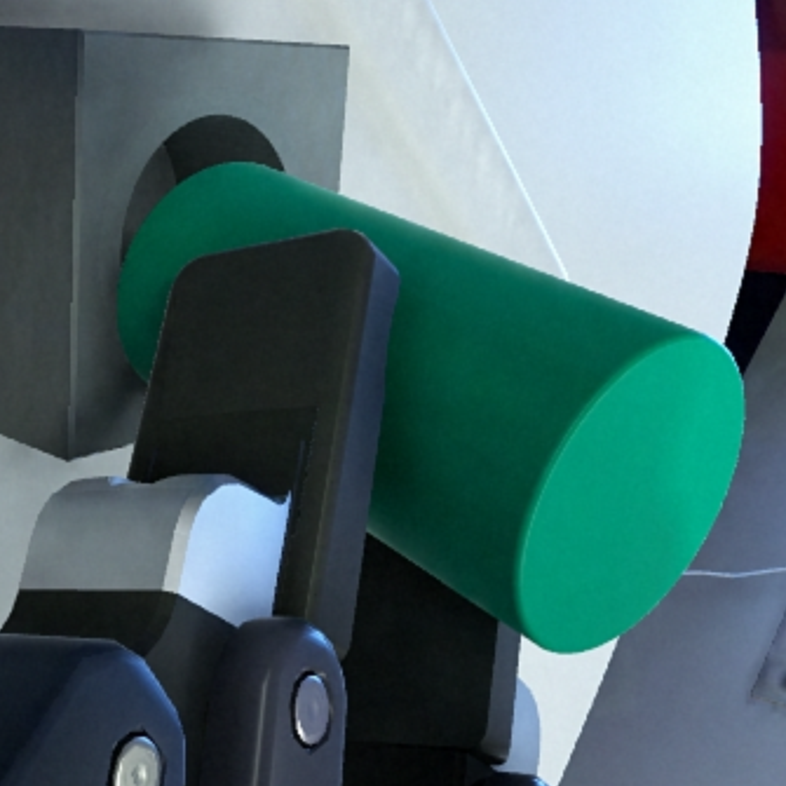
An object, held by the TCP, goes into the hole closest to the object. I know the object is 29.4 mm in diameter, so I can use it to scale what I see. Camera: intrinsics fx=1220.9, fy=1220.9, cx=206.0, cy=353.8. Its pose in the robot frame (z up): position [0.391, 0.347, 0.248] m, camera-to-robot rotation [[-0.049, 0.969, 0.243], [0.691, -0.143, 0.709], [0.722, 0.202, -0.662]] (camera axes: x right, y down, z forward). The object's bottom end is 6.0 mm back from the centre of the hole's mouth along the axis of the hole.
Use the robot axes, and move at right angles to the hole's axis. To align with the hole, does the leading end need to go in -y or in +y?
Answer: +y

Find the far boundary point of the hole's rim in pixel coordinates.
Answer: (288, 258)

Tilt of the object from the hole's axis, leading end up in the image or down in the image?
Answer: Up

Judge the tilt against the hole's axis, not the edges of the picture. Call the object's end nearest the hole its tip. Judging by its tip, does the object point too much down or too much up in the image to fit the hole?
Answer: up

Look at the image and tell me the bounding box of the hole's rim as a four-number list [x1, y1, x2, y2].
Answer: [120, 114, 292, 362]

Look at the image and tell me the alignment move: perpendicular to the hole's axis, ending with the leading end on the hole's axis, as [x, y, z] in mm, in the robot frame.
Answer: [-3.8, 4.8, 0.0]

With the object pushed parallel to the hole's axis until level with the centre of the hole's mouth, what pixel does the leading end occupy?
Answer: (183, 274)

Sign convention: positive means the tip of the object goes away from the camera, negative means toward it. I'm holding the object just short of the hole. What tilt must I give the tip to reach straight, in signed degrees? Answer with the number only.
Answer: -8

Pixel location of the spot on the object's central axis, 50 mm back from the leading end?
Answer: (553, 456)

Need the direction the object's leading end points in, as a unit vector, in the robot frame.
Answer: [-0.13, 0.17, -0.98]

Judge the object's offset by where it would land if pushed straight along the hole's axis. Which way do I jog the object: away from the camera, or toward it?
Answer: away

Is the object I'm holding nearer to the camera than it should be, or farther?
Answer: It's nearer than it should be.

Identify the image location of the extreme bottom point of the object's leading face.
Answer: (182, 397)

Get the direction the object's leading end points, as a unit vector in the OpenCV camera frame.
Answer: [-0.58, -0.35, 0.73]

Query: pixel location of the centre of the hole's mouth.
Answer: (212, 240)

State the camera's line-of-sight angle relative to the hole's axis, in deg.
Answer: 48°

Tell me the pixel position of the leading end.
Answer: (219, 282)

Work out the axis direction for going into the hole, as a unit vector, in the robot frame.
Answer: [0.00, 0.00, -1.00]
